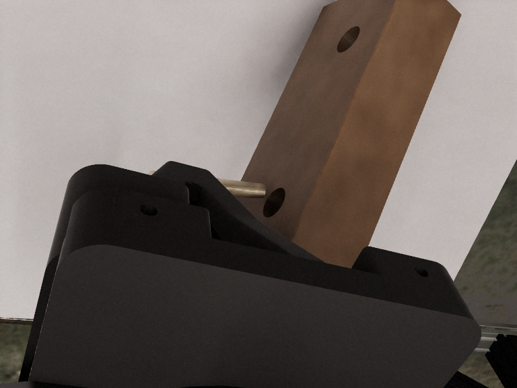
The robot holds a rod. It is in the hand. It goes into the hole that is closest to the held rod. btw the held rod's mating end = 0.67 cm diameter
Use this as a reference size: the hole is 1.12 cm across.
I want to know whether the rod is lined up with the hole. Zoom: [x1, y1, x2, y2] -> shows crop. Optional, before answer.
[200, 130, 310, 240]
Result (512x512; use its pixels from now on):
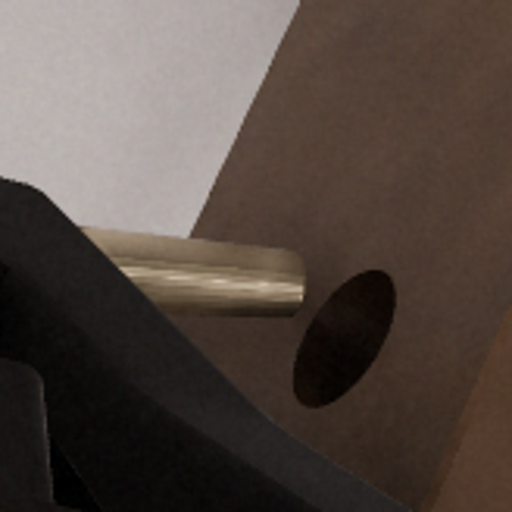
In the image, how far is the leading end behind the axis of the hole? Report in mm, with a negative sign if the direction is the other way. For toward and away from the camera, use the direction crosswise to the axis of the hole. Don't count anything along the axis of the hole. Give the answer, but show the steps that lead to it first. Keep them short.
Leading end at (291, 284), hole at (343, 338)
Gap along the axis ≈ 2.0 mm
Pushed straight in, it lands at (311, 297)
Its miss has a component of 48.5 px away from the viewer
Scale that way ≈ 6.34 px/mm
Offset = 48.5 / 6.34 = 7.6 mm
Final answer: 7.6
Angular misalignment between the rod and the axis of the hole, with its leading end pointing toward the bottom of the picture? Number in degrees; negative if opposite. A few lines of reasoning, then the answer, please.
Leading end at (291, 284)
10 mm back along its center line: (171, 275)
If it were straight, that would be at (187, 218)
The difference has a component of 56.8 px toward the bottom of the picture
At about 13.88 px/mm, that's 56.8 / 13.88 = 4.1 mm
Its back end leans asin(4.1 / 10) = 24° that way, so its leading end points toward the top of the picture
Final answer: -24
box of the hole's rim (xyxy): [292, 269, 395, 407]
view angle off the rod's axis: 61 degrees
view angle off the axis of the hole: 62 degrees
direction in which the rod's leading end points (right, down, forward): [0.88, 0.06, 0.48]
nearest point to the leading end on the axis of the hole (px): (322, 325)
